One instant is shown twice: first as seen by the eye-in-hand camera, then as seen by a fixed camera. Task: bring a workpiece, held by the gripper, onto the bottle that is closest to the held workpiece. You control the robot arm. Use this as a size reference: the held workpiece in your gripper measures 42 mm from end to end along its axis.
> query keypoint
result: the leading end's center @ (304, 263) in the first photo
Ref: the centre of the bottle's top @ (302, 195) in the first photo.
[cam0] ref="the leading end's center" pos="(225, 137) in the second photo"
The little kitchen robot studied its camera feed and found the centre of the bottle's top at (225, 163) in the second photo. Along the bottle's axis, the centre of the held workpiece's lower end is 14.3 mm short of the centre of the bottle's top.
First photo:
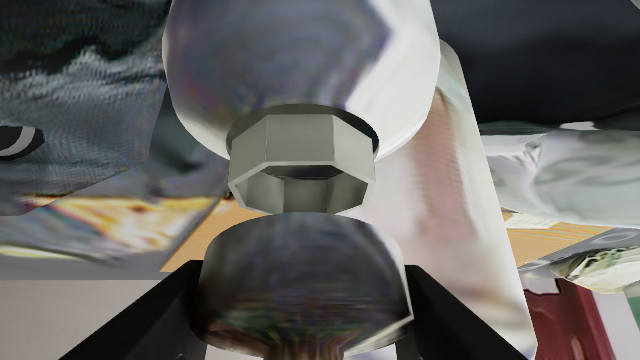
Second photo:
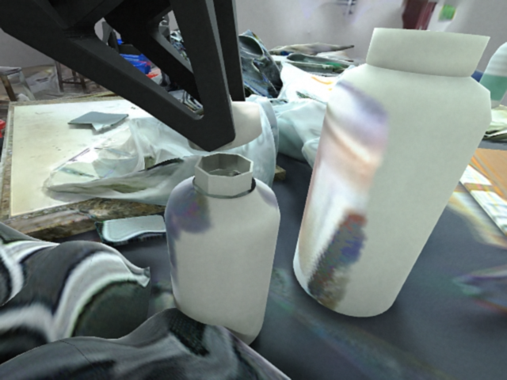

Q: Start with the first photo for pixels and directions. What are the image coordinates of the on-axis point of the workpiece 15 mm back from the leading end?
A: (303, 347)
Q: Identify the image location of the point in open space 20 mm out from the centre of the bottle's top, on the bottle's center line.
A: (301, 293)
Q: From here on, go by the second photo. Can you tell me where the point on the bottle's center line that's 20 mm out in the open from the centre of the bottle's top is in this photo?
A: (225, 126)
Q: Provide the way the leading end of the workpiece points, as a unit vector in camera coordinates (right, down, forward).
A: [0.16, 0.85, 0.50]
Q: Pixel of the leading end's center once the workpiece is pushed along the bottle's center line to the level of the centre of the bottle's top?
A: (225, 163)
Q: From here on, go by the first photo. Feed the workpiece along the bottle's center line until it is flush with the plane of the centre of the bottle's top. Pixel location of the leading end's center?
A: (305, 195)
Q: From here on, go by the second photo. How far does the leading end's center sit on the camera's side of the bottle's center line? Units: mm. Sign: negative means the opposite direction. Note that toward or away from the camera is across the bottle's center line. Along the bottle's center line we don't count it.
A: -0.5
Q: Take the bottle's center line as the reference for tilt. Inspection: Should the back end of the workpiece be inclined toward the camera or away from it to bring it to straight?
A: The back end should be inclined 2.2° toward the camera.
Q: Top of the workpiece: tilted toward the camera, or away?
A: Away
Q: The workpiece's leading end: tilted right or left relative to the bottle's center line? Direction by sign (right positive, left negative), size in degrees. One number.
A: +13.2
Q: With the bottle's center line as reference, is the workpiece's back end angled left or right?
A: left
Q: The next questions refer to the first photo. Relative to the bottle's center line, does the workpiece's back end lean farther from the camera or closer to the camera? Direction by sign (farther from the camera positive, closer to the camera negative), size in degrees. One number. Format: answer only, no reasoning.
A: -13.4
